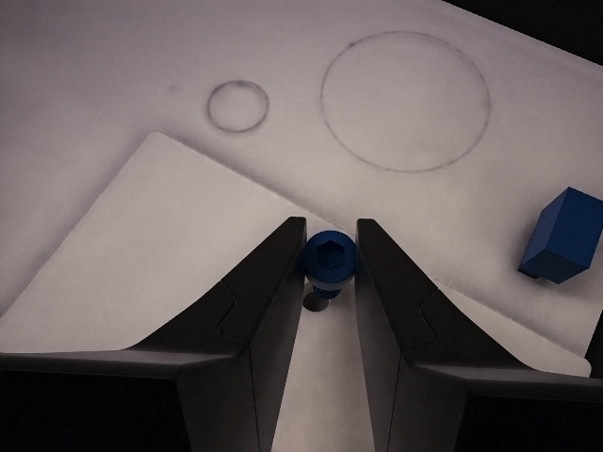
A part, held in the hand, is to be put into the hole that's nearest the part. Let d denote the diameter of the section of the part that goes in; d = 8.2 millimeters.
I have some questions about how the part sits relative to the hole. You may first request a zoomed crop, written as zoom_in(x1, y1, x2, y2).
zoom_in(290, 240, 390, 340)
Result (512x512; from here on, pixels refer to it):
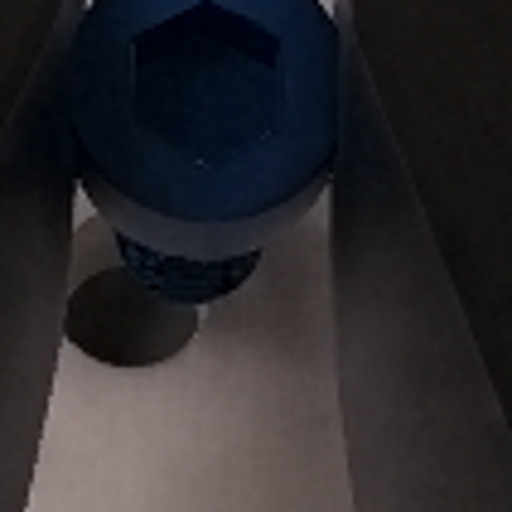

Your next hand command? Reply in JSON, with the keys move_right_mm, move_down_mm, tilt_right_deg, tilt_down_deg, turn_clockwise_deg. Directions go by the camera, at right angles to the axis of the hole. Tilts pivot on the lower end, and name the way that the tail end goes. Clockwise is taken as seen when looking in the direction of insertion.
{"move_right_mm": -3.2, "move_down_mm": 1.9, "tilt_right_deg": 0, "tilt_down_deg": 0, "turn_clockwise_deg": 0}
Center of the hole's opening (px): (130, 286)
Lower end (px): (189, 230)
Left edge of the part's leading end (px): (114, 231)
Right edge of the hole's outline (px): (210, 285)
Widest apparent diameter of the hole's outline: 160 px
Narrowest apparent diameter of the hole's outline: 155 px
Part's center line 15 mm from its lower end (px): (198, 157)
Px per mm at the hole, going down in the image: 17.4

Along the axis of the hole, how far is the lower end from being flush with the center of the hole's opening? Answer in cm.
Unclear when looking along the axis: about 0.10 to 1.60 cm. A side view would help.
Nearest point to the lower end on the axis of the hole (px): (130, 264)
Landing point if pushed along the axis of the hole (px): (187, 253)
